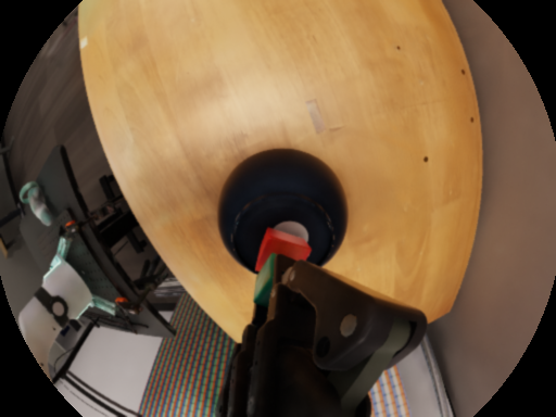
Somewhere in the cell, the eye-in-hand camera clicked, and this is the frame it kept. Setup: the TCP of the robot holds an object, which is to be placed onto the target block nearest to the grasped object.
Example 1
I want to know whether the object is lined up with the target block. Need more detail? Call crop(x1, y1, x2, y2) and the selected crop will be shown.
crop(210, 220, 330, 340)
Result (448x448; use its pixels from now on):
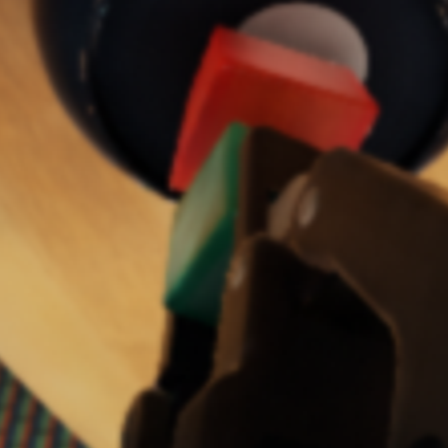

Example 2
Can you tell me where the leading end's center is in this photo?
[257, 191]

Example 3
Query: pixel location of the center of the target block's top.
[270, 153]

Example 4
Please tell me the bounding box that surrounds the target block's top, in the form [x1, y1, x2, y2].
[167, 60, 381, 230]

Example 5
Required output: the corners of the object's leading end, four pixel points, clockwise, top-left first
[232, 116], [346, 167], [279, 255], [170, 212]

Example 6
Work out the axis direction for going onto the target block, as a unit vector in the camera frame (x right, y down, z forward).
[0.02, -0.41, 0.91]

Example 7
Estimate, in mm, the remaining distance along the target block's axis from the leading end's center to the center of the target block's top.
15.7 mm

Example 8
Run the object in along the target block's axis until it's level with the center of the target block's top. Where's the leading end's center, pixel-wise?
[258, 145]

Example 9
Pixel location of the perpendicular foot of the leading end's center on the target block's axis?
[270, 199]

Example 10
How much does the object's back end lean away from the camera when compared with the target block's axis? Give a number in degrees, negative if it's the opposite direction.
-4

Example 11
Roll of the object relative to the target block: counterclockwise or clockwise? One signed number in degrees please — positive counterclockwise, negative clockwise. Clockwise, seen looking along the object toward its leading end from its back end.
-9

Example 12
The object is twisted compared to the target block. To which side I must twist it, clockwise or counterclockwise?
Counterclockwise

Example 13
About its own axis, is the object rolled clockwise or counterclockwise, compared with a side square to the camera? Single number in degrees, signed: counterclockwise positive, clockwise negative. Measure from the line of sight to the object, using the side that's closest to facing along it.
-31

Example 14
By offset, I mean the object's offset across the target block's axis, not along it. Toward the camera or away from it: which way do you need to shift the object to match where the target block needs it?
Away

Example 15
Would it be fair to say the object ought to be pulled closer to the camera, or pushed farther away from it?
pushed
